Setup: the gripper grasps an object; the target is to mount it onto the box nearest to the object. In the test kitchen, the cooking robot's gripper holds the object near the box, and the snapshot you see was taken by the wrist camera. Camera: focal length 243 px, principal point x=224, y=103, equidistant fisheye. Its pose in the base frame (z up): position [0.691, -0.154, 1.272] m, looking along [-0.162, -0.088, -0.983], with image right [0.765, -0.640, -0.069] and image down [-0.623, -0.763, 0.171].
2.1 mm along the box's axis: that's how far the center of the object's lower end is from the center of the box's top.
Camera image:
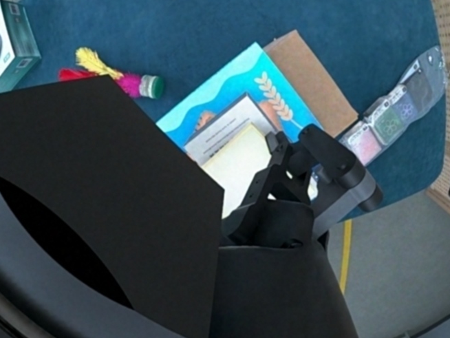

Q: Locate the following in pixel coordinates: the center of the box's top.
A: x=256, y=172

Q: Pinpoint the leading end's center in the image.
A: x=250, y=180

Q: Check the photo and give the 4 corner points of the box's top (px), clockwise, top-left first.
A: x=182, y=147, x=247, y=94, x=324, y=191, x=263, y=231

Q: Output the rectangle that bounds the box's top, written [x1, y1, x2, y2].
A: [182, 94, 324, 231]

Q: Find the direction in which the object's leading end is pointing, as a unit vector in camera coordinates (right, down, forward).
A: [0.05, -0.18, 0.98]

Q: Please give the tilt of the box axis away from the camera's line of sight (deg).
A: 26.2°

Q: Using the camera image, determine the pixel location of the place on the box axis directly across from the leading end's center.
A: x=257, y=173

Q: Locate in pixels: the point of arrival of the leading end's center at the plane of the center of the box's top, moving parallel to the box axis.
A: x=250, y=179

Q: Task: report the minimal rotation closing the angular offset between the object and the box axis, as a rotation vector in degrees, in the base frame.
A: [-1, -1, 0]

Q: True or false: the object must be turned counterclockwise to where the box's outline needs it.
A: False

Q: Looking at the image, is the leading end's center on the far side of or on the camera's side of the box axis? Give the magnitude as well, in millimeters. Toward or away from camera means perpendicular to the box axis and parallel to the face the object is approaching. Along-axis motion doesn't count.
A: far side, 6.4 mm

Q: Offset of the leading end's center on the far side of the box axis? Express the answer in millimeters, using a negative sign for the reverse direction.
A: 6.4

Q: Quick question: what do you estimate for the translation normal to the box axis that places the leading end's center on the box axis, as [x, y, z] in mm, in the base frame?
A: [8.3, 2.2, 0.0]

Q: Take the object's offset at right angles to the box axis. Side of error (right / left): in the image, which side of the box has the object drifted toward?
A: Left

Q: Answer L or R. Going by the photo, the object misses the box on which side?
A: L

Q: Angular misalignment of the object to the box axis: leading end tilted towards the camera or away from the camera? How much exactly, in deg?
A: towards, 0.4°

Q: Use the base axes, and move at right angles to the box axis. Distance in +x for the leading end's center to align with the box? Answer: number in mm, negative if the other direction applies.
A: 8.3
